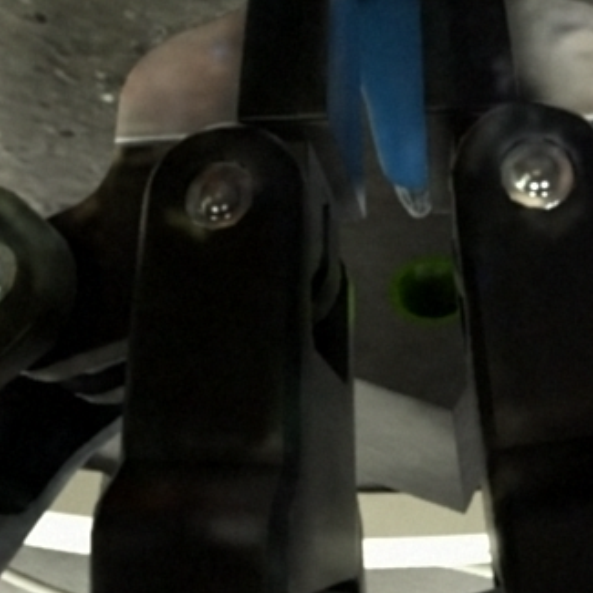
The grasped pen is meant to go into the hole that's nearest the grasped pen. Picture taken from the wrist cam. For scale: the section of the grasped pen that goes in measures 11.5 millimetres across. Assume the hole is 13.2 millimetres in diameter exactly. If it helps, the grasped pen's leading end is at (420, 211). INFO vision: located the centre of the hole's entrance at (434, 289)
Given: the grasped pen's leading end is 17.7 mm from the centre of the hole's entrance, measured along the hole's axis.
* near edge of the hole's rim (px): (437, 318)
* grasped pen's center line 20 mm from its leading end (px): (410, 136)
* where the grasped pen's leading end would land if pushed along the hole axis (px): (428, 279)

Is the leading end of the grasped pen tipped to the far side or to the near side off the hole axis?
far side

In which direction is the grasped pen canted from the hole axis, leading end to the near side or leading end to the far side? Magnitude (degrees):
far side, 11°

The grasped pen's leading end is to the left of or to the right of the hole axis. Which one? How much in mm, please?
left, 0.7 mm

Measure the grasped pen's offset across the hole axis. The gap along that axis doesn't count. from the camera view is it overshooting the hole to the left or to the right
to the left

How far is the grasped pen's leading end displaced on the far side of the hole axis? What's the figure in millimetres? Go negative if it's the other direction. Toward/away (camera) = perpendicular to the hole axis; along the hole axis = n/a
2.6

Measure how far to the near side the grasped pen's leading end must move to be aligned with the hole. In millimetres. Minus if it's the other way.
2.6
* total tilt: 11°
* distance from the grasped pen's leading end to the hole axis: 2.7 mm
